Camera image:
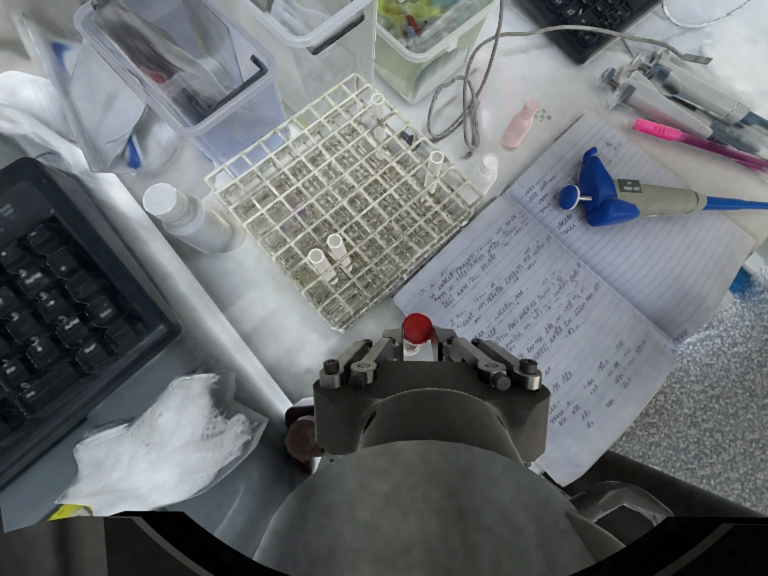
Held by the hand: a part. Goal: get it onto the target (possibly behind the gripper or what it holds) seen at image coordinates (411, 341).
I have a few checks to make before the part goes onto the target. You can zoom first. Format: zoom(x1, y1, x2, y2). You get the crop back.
zoom(370, 290, 470, 390)
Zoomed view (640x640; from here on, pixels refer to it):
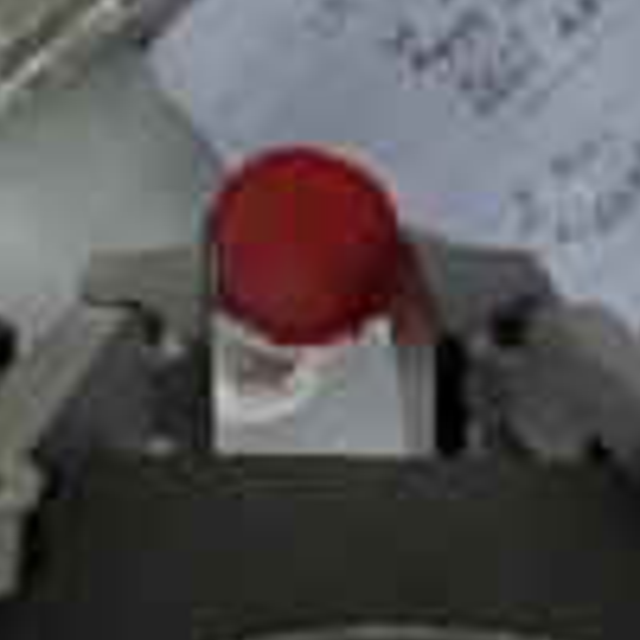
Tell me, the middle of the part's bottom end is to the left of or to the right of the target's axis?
Right
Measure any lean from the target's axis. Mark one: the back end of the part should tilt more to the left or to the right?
right
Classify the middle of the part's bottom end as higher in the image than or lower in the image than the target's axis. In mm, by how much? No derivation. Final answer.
7 mm higher
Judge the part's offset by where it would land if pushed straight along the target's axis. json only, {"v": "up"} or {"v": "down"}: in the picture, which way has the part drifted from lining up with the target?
{"v": "up"}
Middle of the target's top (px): (265, 328)
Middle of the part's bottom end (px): (298, 259)
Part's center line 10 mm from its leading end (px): (300, 248)
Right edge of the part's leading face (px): (396, 258)
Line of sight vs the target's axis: 7°
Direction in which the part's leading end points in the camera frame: [0.08, 0.26, 0.96]
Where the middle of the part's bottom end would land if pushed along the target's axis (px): (278, 269)
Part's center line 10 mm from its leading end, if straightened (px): (309, 253)
